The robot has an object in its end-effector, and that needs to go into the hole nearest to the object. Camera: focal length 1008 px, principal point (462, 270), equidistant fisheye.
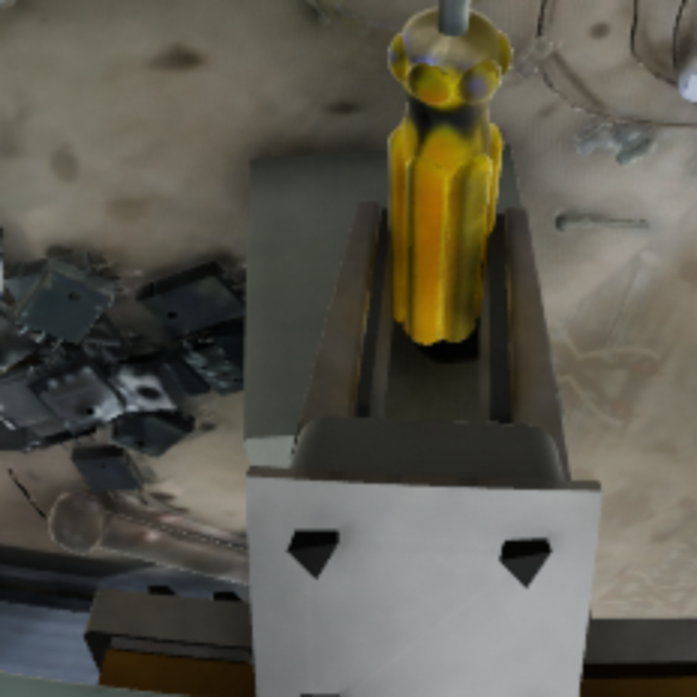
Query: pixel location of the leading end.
(436, 315)
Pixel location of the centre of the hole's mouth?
(455, 319)
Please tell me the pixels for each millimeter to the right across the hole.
4.8
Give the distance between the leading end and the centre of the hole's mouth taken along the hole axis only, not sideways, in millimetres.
9
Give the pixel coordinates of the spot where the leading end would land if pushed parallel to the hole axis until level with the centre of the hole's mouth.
(436, 341)
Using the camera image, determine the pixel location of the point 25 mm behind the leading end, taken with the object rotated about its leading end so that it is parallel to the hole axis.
(438, 233)
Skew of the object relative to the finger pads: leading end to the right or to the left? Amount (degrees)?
0.6 deg left
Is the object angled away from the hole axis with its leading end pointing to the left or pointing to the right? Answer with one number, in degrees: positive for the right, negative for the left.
-0.9
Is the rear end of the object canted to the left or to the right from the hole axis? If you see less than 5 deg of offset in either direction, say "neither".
neither
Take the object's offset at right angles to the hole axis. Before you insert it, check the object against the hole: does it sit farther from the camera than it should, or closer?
Closer
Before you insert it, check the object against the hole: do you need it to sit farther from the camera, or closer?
Farther
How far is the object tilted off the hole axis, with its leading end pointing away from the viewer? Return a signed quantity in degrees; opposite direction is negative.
-1.0
